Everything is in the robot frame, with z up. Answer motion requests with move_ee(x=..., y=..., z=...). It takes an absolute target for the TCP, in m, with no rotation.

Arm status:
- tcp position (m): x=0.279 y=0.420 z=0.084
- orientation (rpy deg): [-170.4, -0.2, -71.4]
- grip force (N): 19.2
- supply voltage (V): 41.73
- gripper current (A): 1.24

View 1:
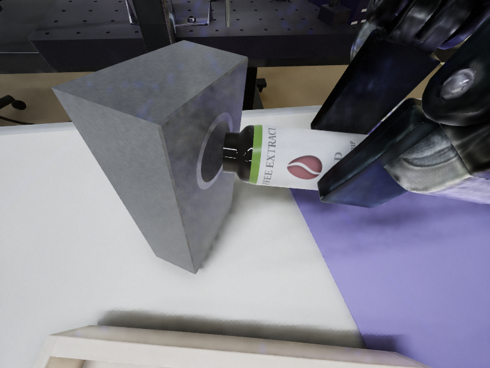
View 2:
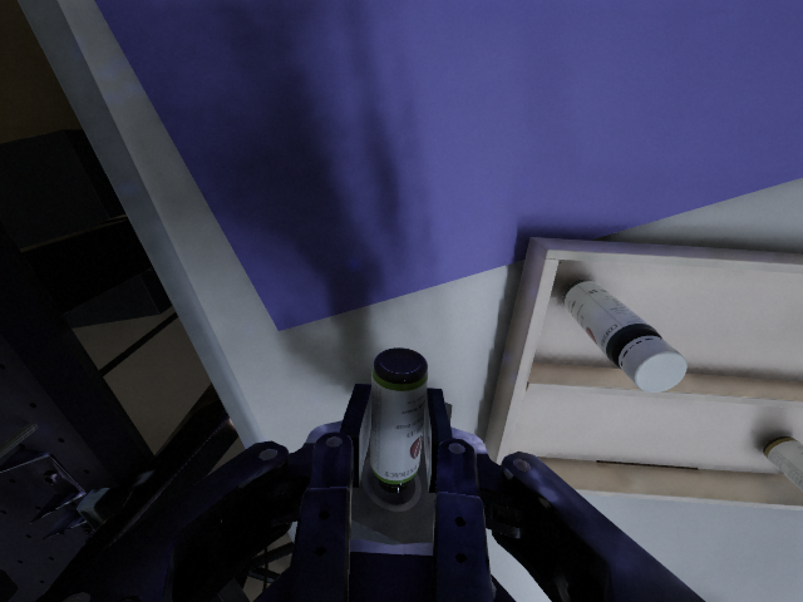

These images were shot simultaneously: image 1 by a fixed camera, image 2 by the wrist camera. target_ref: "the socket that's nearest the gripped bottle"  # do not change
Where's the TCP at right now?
x=0.279 y=0.420 z=0.084

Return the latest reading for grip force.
19.2 N

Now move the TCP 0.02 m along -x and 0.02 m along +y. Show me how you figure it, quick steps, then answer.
Now at x=0.279 y=0.420 z=0.084
Move by x=-0.020 y=0.020 z=0.000
x: 0.279 - 0.020 = 0.259
y: 0.420 + 0.020 = 0.440
z: 0.084 + 0.000 = 0.084
Final answer: move_ee(x=0.259, y=0.440, z=0.084)
